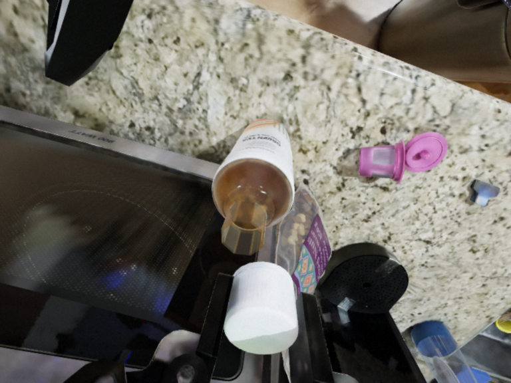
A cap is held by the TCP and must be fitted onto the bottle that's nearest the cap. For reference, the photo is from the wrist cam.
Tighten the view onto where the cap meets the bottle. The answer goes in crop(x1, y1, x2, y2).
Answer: crop(150, 170, 350, 370)
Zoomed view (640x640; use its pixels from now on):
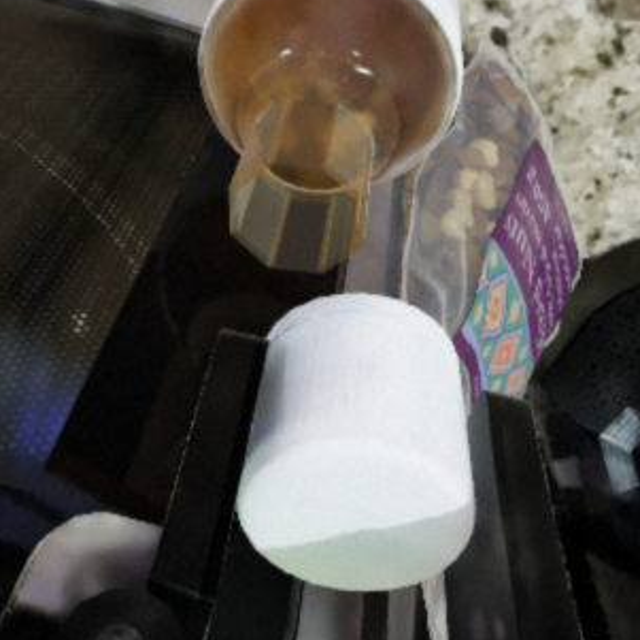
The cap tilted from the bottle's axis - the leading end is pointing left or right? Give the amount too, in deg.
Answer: 0°
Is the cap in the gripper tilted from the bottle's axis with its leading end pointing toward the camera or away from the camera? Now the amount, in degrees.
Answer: 1° toward
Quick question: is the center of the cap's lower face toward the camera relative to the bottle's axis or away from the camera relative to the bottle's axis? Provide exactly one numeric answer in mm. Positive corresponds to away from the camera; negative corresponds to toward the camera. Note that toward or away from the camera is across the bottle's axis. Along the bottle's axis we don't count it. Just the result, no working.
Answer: 8
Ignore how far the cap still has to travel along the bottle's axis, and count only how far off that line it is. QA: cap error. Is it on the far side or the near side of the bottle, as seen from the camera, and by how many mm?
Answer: Far side, 8 mm
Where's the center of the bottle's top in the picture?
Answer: [297, 218]
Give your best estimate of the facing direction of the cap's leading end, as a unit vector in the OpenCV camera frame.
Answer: [0.09, -0.46, 0.89]
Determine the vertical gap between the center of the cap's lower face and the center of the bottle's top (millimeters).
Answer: 23
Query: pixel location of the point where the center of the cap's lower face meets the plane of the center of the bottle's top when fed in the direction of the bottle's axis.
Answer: [367, 267]
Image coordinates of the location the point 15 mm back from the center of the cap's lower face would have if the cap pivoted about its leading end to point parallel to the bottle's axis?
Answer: [350, 455]
